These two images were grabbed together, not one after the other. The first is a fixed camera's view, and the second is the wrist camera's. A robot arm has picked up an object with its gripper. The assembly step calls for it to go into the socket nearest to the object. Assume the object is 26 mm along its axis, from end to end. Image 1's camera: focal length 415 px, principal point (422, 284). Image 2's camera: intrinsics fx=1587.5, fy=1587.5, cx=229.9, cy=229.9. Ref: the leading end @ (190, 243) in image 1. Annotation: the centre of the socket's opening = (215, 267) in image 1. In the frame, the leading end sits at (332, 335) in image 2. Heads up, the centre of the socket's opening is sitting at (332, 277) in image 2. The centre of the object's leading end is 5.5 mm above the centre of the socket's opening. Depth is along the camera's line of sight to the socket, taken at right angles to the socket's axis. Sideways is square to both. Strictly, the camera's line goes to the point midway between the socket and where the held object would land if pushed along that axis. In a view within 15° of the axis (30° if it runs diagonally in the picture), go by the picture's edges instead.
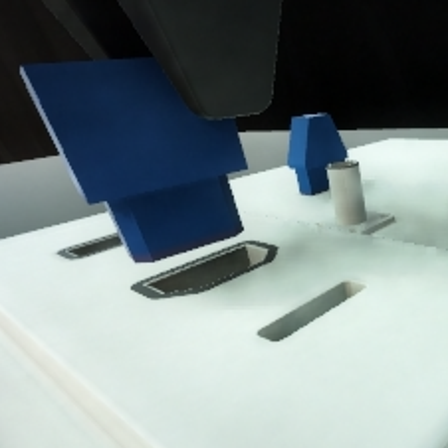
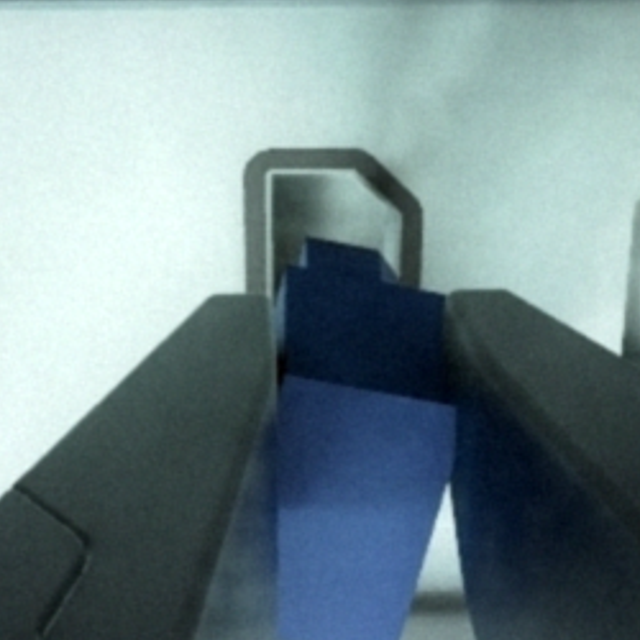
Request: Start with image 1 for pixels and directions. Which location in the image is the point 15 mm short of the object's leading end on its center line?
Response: (153, 148)
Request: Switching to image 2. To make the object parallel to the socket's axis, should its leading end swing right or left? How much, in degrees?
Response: 1° left
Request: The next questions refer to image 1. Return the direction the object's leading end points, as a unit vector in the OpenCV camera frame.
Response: [0.10, 0.88, 0.46]
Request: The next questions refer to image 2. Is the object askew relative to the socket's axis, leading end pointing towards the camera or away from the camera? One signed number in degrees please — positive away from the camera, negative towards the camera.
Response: -1
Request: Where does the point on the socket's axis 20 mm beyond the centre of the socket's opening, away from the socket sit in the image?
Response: (341, 397)
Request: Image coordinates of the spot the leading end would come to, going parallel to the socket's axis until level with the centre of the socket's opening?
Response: (330, 305)
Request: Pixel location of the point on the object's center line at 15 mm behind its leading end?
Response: (337, 434)
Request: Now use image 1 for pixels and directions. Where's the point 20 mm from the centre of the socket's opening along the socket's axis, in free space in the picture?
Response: (175, 148)
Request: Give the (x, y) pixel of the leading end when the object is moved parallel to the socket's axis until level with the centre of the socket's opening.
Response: (200, 273)
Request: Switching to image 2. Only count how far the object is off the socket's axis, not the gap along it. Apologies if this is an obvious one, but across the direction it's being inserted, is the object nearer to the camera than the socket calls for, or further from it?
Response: further
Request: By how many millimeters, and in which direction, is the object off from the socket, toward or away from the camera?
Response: 2.6 mm away from the camera
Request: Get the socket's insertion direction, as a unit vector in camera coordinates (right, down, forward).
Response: [0.03, -0.41, 0.91]
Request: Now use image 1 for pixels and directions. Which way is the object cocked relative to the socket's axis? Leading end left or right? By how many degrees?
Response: 1° right
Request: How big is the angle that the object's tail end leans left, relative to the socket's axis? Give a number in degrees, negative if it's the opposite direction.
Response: 1
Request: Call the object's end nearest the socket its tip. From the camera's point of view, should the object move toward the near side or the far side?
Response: Toward the far side.
